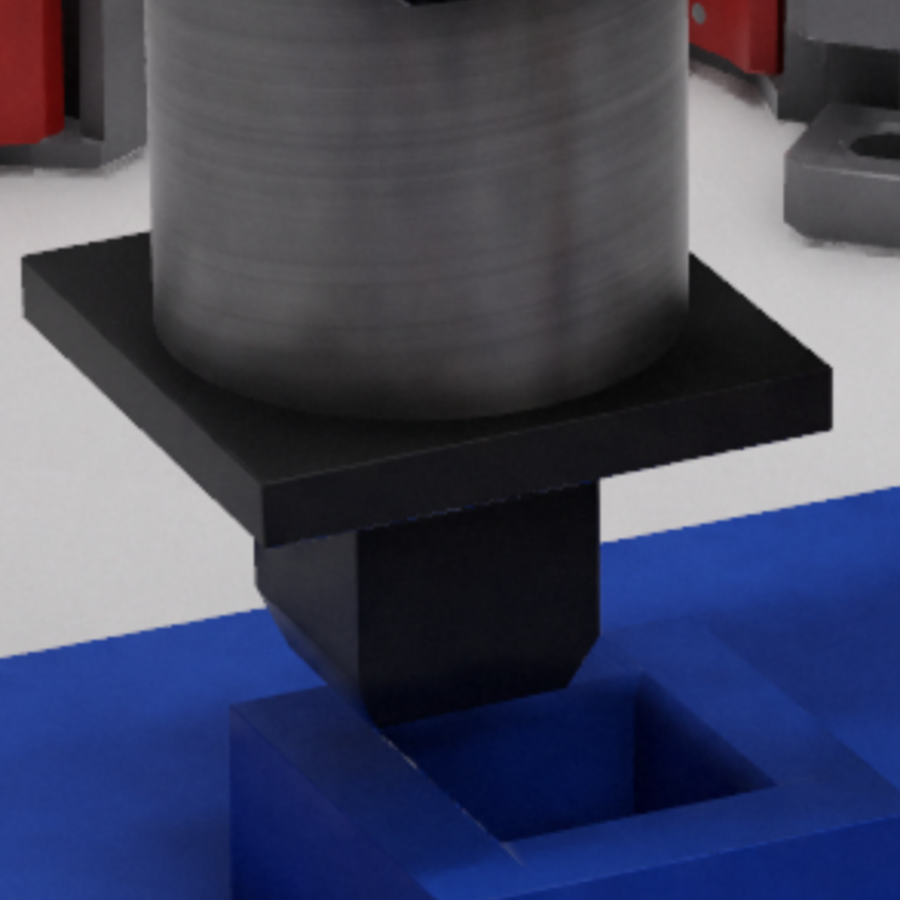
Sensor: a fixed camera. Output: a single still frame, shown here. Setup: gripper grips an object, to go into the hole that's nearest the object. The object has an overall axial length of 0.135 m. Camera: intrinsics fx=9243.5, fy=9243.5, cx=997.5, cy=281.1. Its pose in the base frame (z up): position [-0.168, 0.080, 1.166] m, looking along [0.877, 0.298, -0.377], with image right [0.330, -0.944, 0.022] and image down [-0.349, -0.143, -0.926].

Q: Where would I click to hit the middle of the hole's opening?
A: x=573, y=754
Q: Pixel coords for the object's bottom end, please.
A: x=428, y=669
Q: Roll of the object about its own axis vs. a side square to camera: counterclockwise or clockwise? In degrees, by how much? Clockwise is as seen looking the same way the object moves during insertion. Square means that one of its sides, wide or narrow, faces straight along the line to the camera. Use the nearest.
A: 24.0° counterclockwise
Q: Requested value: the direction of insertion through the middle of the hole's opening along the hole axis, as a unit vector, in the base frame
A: [0.00, 0.00, -1.00]
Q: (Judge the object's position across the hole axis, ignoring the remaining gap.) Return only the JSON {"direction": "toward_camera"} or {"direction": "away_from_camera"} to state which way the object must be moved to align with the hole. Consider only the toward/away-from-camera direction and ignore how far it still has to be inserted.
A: {"direction": "away_from_camera"}
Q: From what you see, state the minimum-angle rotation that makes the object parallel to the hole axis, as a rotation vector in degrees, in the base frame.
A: [0, 2, 0]
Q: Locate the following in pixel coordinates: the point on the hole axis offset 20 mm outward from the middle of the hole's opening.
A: x=574, y=515
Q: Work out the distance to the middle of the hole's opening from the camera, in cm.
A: 71.0 cm
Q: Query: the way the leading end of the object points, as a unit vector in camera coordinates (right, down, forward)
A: [-0.01, 0.92, 0.40]
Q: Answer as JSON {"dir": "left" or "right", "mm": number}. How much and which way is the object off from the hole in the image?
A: {"dir": "left", "mm": 11}
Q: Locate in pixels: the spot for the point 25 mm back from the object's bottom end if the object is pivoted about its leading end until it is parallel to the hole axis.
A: x=427, y=366
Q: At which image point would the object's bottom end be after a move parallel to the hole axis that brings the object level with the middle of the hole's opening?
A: x=428, y=760
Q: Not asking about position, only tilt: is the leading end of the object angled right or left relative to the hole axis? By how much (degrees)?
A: 0.8° right
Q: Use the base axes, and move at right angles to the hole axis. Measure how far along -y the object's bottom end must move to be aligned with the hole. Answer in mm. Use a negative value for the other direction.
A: 10
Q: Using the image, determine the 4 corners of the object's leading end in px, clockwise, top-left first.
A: x=279, y=647, x=483, y=603, x=578, y=691, x=371, y=737
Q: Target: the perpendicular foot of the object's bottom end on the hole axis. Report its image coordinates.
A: x=573, y=664
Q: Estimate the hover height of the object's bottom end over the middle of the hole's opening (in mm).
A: 8
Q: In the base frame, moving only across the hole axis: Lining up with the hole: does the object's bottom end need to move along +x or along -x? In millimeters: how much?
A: 5 mm +x
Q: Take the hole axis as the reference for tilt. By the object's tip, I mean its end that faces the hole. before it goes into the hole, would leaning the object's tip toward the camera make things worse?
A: no
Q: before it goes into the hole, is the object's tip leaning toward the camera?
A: no
